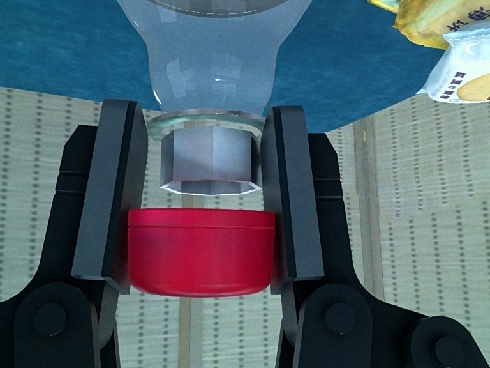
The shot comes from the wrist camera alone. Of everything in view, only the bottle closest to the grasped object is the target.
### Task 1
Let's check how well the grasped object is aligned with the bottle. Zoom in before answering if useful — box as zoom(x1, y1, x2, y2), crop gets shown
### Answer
zoom(50, 100, 310, 360)
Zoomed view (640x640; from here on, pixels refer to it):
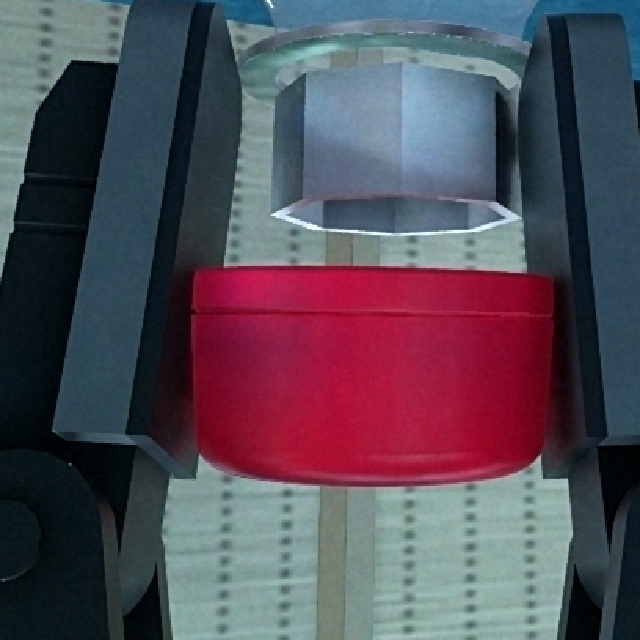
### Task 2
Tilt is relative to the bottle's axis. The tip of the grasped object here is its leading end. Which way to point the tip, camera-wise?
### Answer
Away from the camera.
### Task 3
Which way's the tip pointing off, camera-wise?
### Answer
Toward the camera.
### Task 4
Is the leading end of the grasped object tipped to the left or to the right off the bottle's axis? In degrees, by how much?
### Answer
right, 1°
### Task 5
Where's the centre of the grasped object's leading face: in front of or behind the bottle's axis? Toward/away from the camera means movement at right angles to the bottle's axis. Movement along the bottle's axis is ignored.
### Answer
in front
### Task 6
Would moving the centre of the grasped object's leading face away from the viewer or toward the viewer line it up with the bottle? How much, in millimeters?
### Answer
away, 15 mm
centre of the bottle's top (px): [398, 216]
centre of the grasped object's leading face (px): [376, 275]
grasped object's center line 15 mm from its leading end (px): [372, 453]
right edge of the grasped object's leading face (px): [552, 279]
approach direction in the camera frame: [0.00, -0.98, 0.18]
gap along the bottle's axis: 8 mm
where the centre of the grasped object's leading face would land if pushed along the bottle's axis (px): [377, 186]
